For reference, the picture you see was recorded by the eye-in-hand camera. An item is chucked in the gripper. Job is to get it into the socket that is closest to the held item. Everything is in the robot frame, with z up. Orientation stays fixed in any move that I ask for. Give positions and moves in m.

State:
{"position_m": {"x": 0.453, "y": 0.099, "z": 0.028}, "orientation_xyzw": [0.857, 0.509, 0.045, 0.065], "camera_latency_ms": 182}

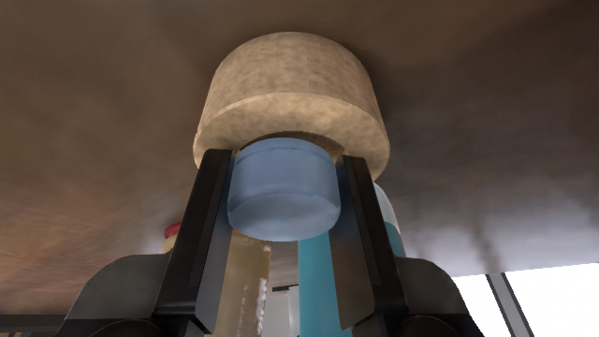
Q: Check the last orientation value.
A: [0.857, 0.509, 0.045, 0.065]

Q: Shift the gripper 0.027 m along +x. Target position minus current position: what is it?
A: {"x": 0.027, "y": 0.000, "z": 0.000}

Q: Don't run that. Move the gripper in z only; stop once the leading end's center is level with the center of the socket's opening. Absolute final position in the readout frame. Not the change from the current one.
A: {"x": 0.453, "y": 0.099, "z": 0.026}
